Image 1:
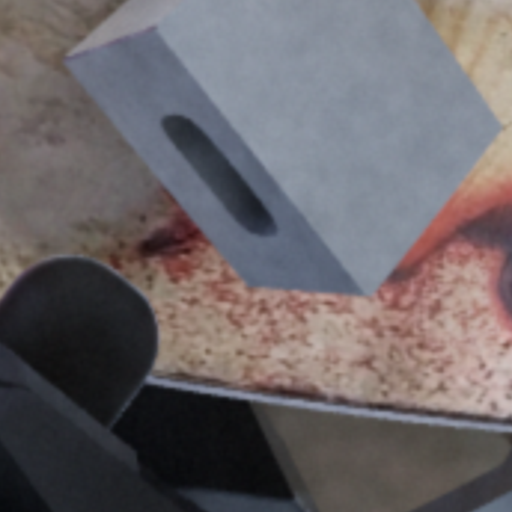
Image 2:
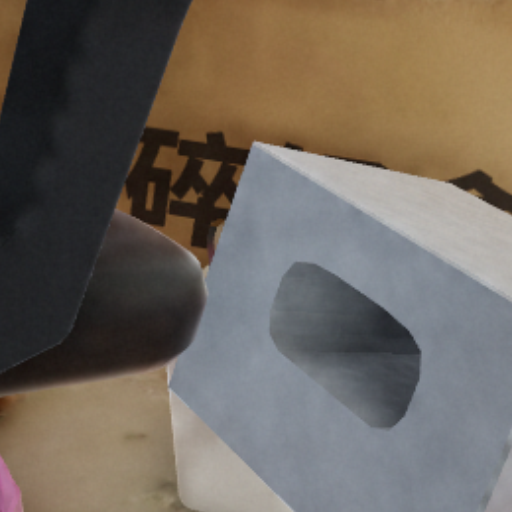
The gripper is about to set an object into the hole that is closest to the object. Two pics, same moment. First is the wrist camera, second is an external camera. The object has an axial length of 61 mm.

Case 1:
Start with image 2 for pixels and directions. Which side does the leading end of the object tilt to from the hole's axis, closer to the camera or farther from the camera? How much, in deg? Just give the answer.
8° farther
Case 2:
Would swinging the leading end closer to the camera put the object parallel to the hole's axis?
Yes
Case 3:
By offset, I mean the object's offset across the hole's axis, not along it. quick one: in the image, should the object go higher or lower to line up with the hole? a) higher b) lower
b
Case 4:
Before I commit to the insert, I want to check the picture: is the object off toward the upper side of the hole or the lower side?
It's off toward the upper side in the picture.
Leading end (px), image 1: [120, 277]
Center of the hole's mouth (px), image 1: [220, 177]
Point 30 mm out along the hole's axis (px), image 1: [112, 287]
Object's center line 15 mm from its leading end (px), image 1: [69, 346]
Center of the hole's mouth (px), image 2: [340, 339]
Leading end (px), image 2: [164, 273]
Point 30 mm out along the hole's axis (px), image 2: [154, 332]
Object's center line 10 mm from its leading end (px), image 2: [94, 277]
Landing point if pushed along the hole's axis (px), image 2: [345, 289]
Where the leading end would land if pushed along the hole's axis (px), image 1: [229, 165]
